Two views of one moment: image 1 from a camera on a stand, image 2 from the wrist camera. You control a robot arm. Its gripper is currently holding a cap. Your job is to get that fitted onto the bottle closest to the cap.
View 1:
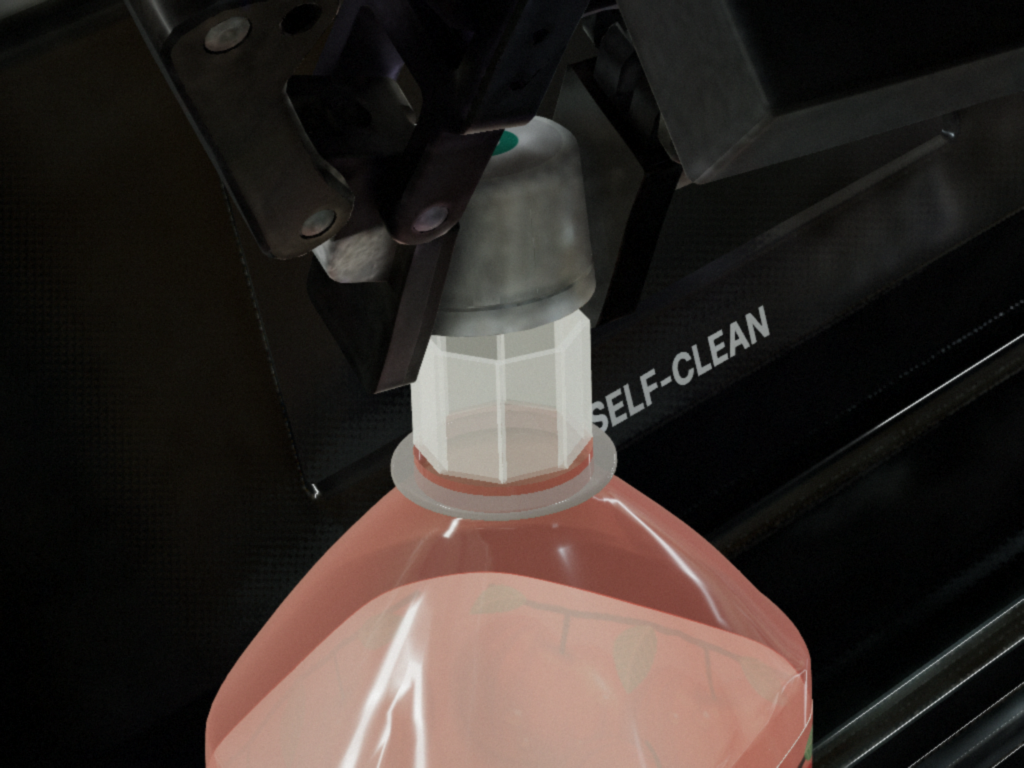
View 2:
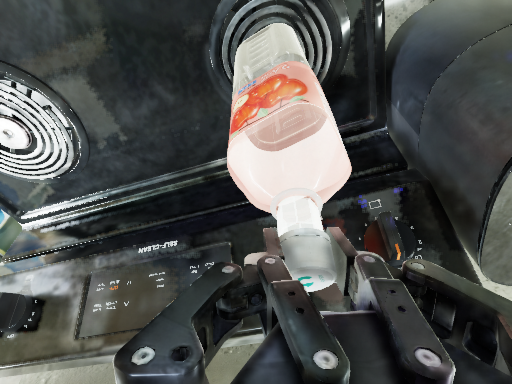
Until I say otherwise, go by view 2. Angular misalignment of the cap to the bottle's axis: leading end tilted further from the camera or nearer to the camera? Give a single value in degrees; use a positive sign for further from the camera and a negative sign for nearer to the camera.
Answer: -4

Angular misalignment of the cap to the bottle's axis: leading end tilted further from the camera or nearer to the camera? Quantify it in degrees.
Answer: 4° nearer

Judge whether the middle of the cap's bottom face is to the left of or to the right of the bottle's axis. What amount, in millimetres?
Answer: 0.4 mm right

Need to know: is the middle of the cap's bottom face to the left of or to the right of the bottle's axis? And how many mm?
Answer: 0.4 mm right

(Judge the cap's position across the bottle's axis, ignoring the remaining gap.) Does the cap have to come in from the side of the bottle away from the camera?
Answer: Yes

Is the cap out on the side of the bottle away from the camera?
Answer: Yes
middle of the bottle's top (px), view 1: (499, 321)
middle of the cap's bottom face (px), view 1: (487, 296)
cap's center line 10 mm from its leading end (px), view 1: (480, 232)
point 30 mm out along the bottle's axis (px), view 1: (490, 132)
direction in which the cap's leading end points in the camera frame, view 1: [0.09, 0.91, 0.41]
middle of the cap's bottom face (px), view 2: (302, 242)
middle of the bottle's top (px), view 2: (300, 235)
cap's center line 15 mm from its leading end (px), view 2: (306, 266)
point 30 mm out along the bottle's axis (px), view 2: (308, 283)
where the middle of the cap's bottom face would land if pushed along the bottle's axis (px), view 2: (301, 237)
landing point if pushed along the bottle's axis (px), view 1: (488, 318)
